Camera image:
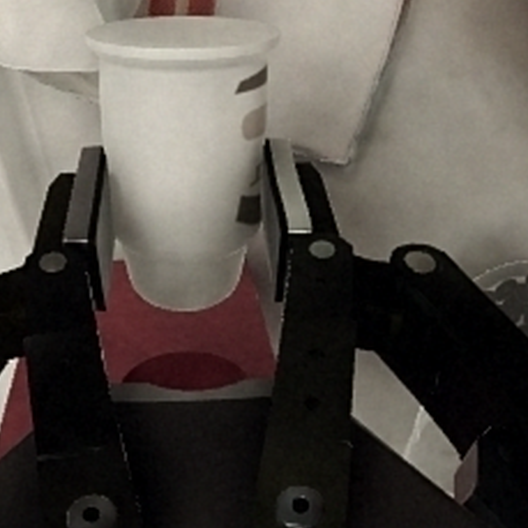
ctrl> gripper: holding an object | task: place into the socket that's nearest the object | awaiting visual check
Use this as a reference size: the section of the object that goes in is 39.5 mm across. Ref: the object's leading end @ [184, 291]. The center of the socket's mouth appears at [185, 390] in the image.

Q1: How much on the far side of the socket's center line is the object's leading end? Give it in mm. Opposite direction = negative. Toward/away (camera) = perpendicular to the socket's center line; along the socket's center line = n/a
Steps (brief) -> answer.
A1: Leading end at [184, 291], socket at [185, 390]
Gap along the axis ≈ 44.6 mm
Pushed straight in, it lands at [188, 412]
Its miss has a component of 21.7 px towards the camera
Scale that way ≈ 2.06 px/mm
Offset = 21.7 / 2.06 = 10.5 mm
Final answer: -10.5

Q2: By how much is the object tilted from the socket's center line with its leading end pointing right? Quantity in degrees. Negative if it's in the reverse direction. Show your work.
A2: Leading end at [184, 291]
50 mm back along its center line: [183, 114]
If it were straight, that would be at [178, 114]
The difference has a component of 5.4 px right
At about 4.12 px/mm, that's 5.4 / 4.12 = 1.3 mm
Its rear end leans asin(1.3 / 50) = 1° that way, so its leading end points left
Final answer: -1
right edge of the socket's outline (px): [252, 387]
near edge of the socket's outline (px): [186, 435]
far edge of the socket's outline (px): [184, 351]
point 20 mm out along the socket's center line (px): [183, 341]
